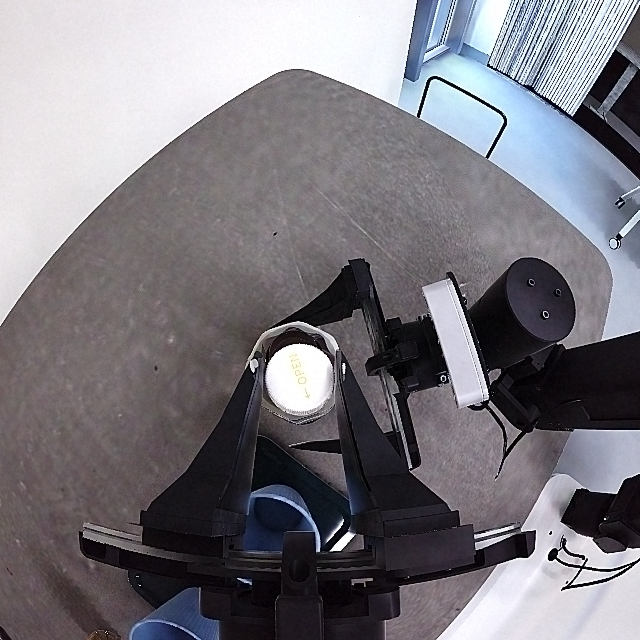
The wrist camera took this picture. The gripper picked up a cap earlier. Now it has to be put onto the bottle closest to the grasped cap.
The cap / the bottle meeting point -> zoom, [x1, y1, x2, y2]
[240, 300, 400, 460]
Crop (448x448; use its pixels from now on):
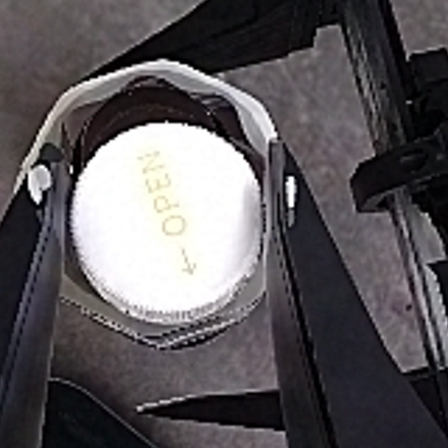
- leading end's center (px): (168, 234)
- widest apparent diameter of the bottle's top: 142 px
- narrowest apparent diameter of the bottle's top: 138 px
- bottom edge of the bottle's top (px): (149, 222)
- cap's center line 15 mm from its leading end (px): (167, 214)
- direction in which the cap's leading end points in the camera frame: [-0.04, 0.39, 0.92]
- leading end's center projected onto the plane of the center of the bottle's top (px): (169, 237)
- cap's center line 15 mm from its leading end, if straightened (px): (166, 221)

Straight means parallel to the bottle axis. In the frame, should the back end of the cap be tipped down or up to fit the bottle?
down

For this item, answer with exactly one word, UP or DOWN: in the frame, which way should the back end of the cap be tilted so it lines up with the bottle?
DOWN

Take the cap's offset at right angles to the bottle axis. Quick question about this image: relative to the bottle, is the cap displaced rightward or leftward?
It's displaced rightward.

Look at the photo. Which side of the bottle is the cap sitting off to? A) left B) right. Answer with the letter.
B

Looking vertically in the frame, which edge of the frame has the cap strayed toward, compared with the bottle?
The bottom edge
